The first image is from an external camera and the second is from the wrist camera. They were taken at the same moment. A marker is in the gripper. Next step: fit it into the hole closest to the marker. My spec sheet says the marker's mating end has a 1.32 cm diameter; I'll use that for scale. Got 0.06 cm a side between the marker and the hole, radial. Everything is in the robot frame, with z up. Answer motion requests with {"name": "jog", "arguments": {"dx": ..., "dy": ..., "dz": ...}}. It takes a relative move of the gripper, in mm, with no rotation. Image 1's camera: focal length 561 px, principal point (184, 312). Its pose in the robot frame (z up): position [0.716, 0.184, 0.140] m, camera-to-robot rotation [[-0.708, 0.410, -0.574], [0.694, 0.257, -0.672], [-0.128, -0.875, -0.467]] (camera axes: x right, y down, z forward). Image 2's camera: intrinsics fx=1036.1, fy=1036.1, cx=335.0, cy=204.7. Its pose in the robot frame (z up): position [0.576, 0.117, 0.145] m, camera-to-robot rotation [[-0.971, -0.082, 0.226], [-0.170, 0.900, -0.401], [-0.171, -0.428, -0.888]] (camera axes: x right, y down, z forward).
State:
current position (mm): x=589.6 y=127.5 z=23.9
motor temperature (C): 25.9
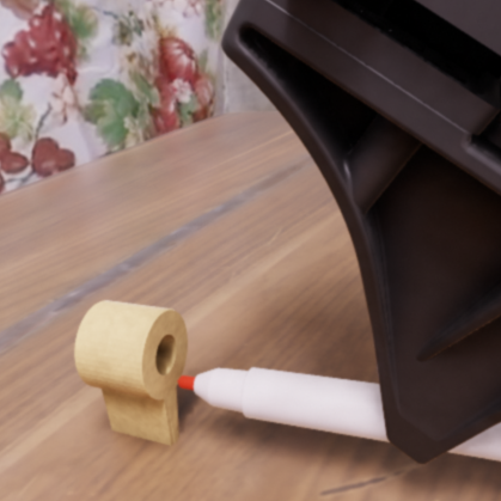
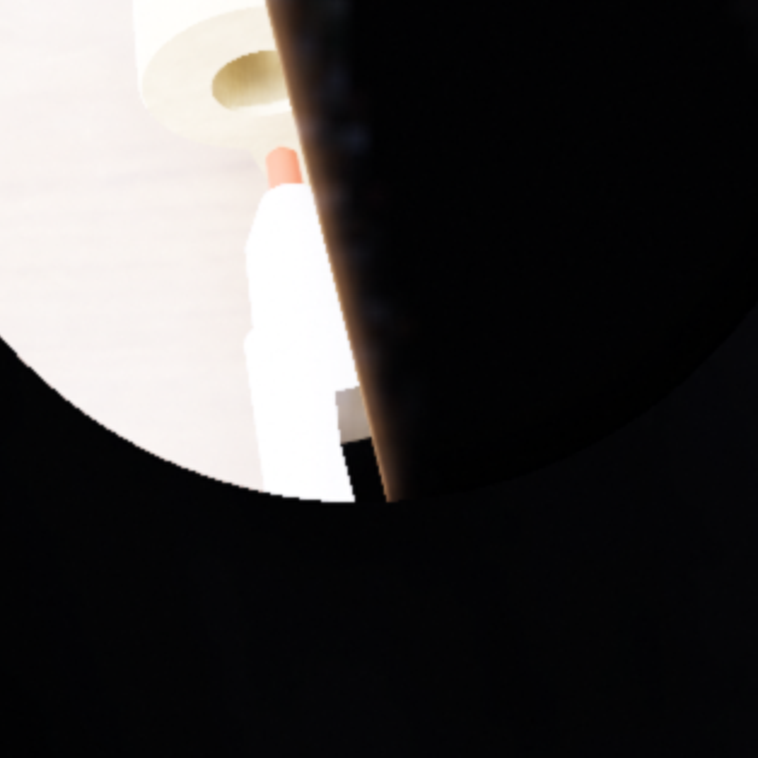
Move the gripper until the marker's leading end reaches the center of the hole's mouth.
{"name": "jog", "arguments": {"dx": 0.0, "dy": -3.4, "dz": 9.6}}
